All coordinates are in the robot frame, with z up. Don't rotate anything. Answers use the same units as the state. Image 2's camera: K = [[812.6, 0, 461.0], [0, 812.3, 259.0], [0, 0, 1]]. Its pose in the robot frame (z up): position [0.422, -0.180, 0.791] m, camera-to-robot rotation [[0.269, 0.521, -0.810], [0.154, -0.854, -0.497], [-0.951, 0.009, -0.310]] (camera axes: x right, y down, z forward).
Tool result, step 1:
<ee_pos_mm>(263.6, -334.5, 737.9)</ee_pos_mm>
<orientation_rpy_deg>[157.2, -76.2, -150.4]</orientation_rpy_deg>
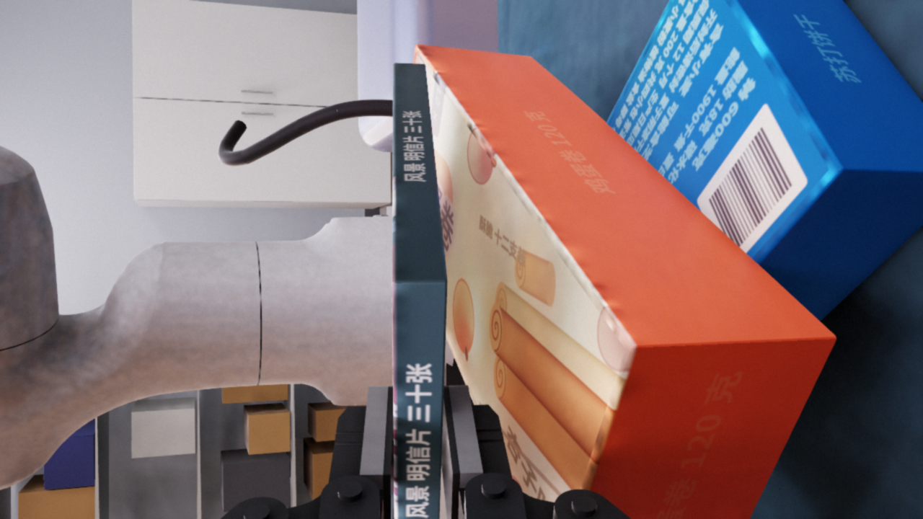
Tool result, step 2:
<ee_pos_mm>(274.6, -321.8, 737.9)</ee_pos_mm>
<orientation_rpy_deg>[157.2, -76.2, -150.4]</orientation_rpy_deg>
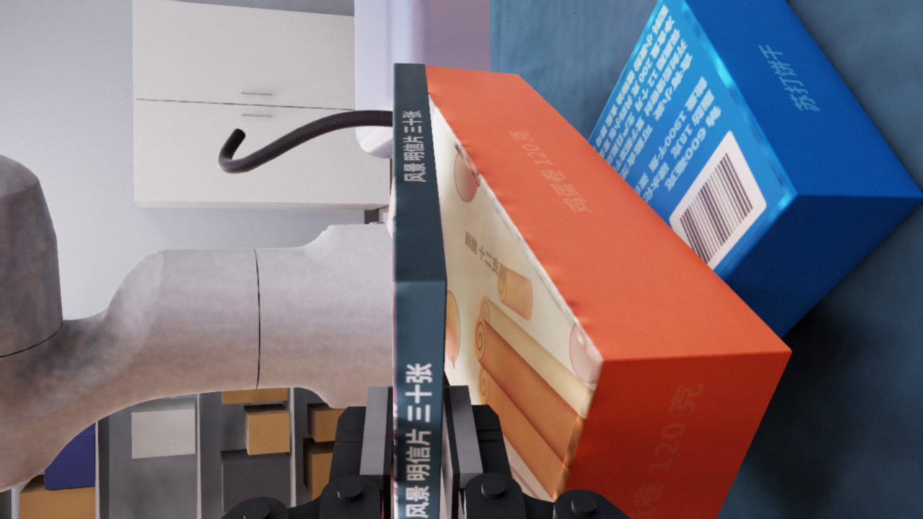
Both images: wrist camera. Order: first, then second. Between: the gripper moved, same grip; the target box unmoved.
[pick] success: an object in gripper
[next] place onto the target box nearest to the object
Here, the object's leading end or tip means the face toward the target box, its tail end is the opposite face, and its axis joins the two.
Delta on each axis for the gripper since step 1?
(11.0, 12.7, 0.0)
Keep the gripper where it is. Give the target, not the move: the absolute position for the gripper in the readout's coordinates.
(274.6, -321.8, 737.9)
